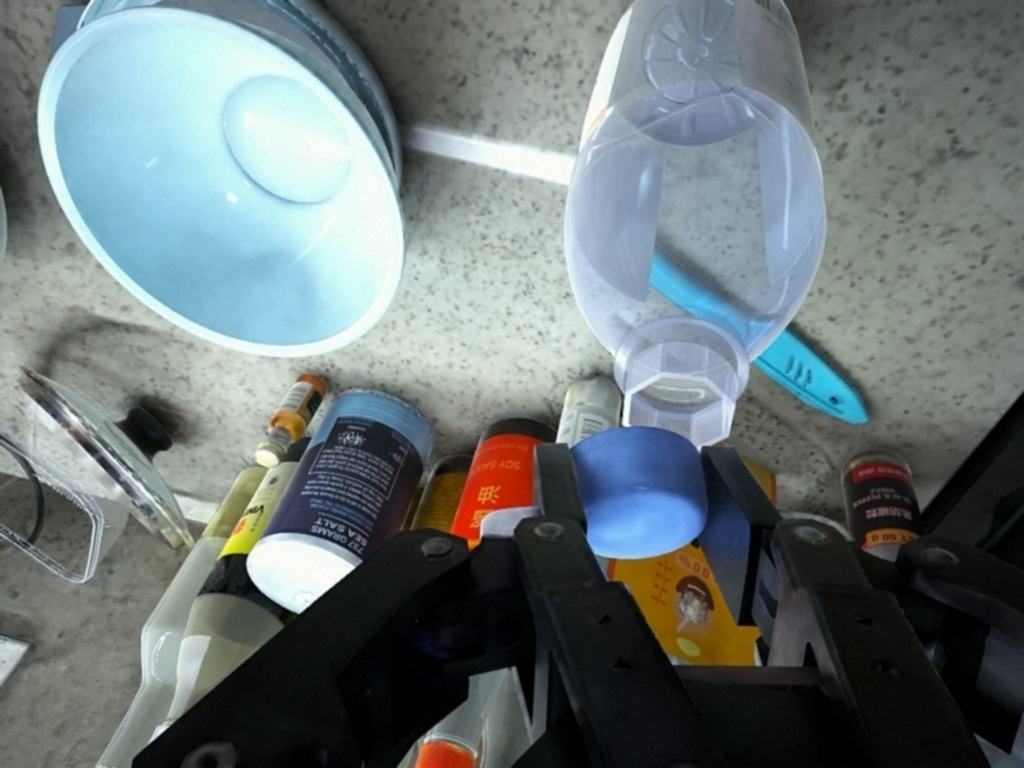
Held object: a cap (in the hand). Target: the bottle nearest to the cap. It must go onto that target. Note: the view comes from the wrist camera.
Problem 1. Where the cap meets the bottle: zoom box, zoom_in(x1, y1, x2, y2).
zoom_in(520, 290, 830, 600)
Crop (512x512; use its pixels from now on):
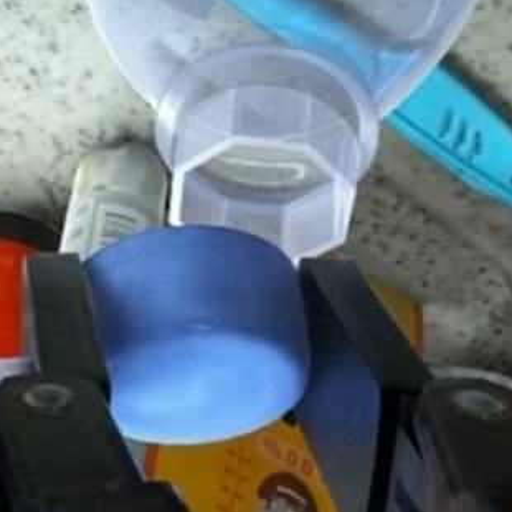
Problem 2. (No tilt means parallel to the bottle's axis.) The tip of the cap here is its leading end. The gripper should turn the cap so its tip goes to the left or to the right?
So the tip goes to the right.
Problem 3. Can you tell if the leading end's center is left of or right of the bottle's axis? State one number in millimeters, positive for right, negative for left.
-9.7
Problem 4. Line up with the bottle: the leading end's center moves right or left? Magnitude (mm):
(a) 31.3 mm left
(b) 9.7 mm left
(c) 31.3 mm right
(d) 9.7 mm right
d
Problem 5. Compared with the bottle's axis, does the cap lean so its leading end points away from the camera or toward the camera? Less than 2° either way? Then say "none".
toward
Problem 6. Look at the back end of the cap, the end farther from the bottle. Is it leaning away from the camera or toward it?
Away
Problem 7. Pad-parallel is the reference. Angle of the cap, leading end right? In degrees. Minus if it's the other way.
0
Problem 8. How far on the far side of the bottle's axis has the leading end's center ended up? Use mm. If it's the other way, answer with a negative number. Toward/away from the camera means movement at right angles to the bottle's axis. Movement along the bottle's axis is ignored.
+5.3
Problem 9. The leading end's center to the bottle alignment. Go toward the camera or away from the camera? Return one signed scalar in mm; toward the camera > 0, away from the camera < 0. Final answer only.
+5.3
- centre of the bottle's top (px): [259, 206]
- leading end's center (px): [180, 294]
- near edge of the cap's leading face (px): [187, 222]
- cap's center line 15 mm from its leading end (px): [192, 390]
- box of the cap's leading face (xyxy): [64, 223, 299, 357]
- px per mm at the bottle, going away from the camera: 5.1
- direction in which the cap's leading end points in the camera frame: [0.00, -0.75, 0.66]
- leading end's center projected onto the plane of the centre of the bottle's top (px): [188, 226]
